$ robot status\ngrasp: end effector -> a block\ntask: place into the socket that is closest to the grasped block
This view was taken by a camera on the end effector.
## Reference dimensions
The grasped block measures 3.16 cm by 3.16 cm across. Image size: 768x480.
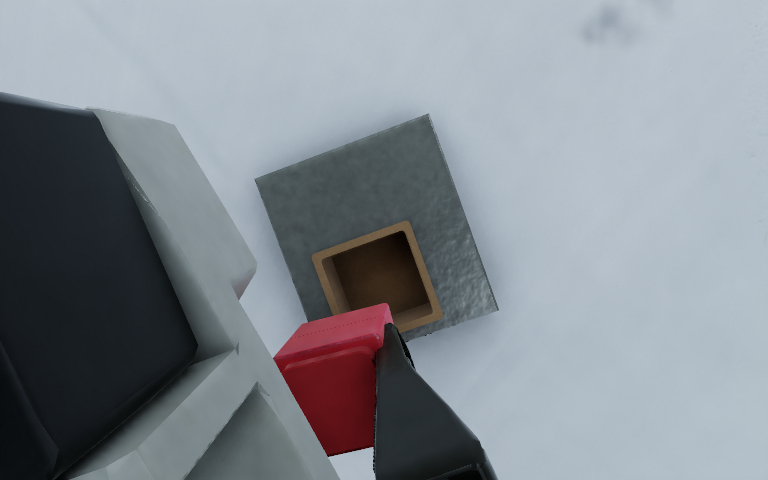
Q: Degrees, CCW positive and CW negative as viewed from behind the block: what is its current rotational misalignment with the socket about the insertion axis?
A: -5°

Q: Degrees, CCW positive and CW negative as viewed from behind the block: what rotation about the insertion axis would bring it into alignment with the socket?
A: 5°

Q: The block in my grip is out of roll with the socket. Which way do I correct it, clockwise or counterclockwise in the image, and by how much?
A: Counterclockwise, by 5°.

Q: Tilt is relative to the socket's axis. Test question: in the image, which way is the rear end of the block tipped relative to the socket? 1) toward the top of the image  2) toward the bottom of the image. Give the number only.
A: 2

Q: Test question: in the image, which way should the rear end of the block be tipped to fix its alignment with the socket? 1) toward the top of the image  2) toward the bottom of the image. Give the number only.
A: 1

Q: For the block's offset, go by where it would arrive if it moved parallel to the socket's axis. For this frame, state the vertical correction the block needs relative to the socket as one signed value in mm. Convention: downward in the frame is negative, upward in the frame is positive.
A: +20 mm

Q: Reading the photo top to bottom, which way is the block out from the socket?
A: Toward the bottom

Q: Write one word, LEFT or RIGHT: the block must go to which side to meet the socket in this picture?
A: RIGHT

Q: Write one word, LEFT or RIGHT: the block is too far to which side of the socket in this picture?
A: LEFT

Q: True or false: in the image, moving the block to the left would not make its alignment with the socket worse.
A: False
